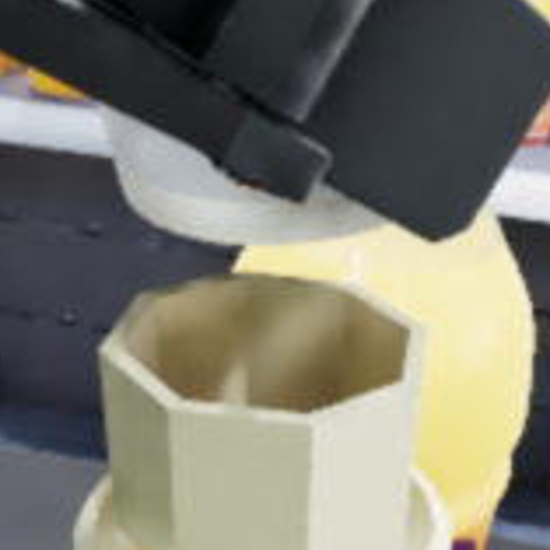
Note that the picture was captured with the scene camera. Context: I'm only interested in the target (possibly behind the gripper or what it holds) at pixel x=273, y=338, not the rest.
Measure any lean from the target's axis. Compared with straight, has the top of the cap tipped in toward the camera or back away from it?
It has tipped 7 degrees in toward the camera.

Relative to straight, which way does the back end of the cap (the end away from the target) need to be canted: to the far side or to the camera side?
Far side

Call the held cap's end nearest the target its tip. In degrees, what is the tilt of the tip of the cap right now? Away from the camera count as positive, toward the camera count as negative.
+7°

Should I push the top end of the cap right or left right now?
Right

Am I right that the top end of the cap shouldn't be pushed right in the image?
No

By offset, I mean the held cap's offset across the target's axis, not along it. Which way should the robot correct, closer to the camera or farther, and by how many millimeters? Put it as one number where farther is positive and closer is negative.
-17.9 mm

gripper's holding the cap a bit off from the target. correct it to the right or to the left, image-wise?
to the left

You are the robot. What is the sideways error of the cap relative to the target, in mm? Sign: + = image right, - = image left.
+2.3 mm
